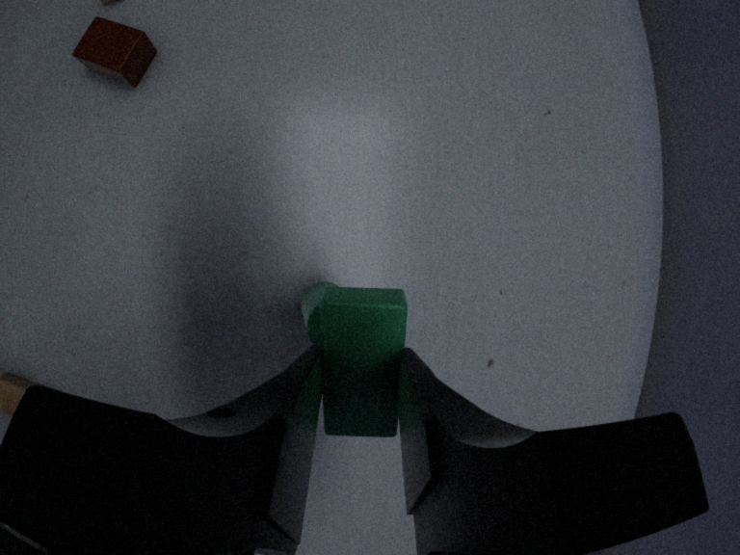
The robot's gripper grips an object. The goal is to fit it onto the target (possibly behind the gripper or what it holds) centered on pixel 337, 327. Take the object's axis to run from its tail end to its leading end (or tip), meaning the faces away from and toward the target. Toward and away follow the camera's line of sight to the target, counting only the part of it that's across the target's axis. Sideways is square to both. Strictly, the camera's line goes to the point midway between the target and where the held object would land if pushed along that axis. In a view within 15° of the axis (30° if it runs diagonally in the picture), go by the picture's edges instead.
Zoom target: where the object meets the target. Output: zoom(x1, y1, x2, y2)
zoom(230, 250, 450, 470)
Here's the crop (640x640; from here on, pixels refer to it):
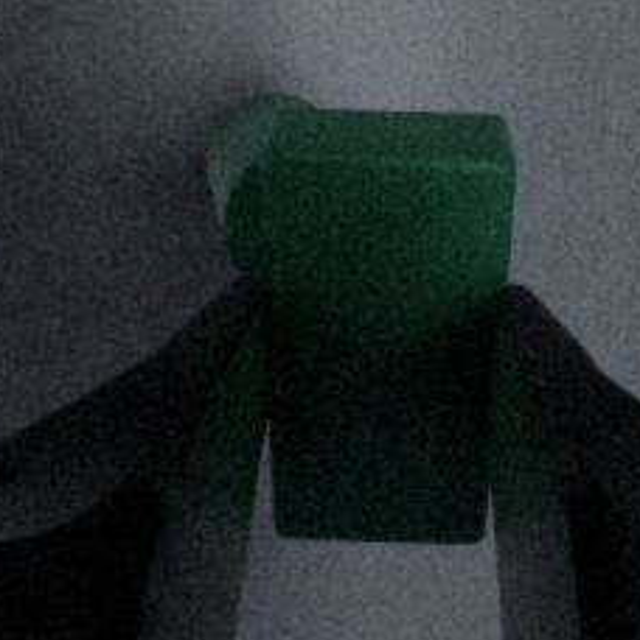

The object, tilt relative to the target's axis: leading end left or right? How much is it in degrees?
18° right

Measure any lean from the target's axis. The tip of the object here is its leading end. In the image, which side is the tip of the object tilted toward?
Right

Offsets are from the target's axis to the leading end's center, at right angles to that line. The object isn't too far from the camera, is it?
Yes, it is.

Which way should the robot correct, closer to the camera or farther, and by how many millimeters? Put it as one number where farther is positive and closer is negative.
-4 mm

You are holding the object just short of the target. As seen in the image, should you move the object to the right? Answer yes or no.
No

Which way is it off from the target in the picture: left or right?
Right

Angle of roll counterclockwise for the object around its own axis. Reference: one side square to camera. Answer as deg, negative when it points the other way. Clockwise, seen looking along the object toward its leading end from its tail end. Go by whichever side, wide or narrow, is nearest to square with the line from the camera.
1

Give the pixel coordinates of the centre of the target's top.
[312, 226]

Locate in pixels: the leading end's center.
[386, 309]

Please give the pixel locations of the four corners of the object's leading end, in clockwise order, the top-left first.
[274, 102], [508, 110], [480, 477], [284, 471]

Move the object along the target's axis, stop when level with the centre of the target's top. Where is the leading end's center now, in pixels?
[338, 236]

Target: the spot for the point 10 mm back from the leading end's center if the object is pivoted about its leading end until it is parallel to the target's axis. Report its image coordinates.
[402, 334]
